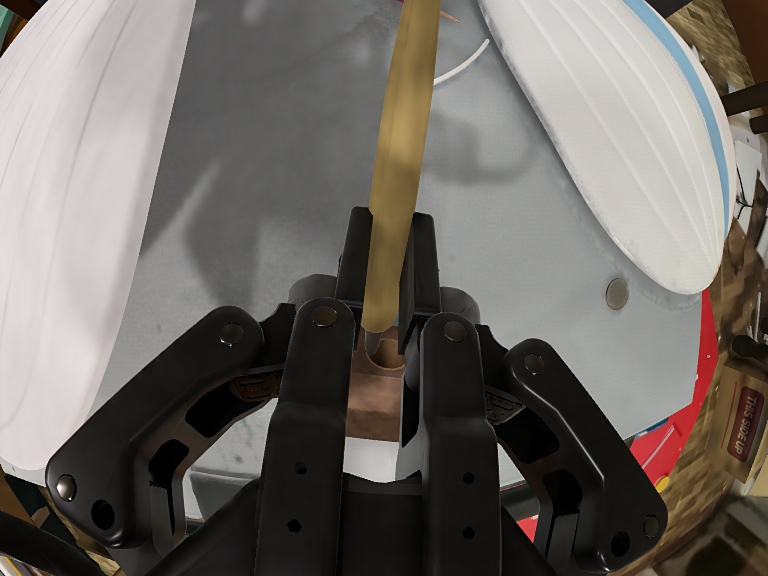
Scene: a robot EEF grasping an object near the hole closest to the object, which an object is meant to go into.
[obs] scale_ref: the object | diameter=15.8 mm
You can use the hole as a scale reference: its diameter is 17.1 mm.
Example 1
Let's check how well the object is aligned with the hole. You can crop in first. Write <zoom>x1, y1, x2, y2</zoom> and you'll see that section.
<zoom>290, 220, 480, 410</zoom>
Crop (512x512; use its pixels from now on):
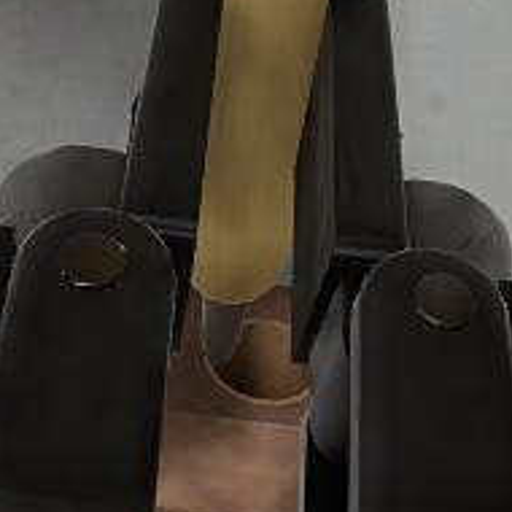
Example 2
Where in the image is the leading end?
[217, 357]
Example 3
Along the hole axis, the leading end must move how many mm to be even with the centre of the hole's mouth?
1.2 mm
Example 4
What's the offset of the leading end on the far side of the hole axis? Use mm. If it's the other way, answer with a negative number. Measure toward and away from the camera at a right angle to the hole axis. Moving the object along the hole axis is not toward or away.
-2.4
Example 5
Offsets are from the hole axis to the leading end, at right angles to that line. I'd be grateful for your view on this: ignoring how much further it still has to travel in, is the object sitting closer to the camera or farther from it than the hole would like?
closer
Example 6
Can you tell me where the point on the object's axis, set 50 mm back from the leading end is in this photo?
[257, 79]
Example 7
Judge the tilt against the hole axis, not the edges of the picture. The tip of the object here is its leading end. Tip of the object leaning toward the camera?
No
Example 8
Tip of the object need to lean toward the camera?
Yes
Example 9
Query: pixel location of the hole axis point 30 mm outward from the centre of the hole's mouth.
[294, 203]
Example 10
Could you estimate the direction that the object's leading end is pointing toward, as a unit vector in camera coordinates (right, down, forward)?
[-0.12, 0.78, 0.62]
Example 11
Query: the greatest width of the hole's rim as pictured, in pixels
111 px
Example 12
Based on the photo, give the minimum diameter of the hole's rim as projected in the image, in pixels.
76 px
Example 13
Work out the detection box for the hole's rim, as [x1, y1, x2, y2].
[211, 323, 319, 400]
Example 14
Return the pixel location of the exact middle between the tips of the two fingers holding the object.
[265, 33]
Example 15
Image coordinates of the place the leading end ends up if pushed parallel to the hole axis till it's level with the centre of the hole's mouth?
[216, 363]
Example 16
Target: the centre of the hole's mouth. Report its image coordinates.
[265, 360]
